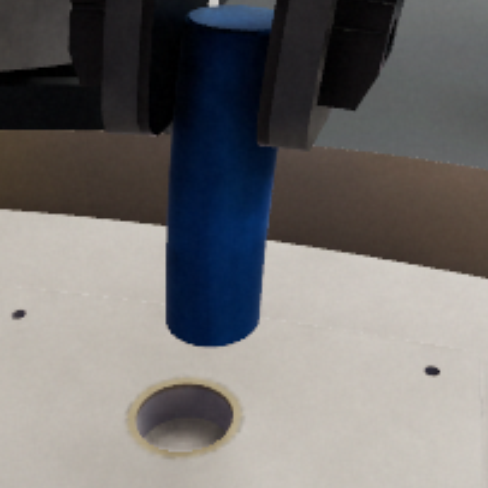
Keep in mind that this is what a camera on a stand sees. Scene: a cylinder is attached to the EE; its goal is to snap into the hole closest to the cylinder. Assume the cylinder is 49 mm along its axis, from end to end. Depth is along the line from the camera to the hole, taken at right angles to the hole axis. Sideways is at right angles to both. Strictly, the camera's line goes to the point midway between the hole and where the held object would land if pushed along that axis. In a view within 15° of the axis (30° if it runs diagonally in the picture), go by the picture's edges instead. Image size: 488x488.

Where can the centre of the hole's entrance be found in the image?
[184, 415]
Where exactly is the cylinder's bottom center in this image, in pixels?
[212, 320]
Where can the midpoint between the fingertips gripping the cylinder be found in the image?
[229, 69]
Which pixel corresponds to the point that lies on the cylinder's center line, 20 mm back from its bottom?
[218, 208]
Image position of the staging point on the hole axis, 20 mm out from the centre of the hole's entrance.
[183, 320]
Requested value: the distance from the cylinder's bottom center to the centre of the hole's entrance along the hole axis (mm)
20.2 mm
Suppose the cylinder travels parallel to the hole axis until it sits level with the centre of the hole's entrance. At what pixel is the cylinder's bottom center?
[211, 416]
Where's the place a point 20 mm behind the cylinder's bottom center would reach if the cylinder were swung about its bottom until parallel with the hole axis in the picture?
[219, 209]
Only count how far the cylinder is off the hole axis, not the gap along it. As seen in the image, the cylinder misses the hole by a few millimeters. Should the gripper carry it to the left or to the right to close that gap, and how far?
To the left, 5.0 mm
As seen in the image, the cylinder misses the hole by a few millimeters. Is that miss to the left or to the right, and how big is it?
To the right, 5.0 mm
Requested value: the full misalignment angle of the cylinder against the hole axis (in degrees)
1°
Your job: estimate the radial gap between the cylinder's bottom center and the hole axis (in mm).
5.0 mm
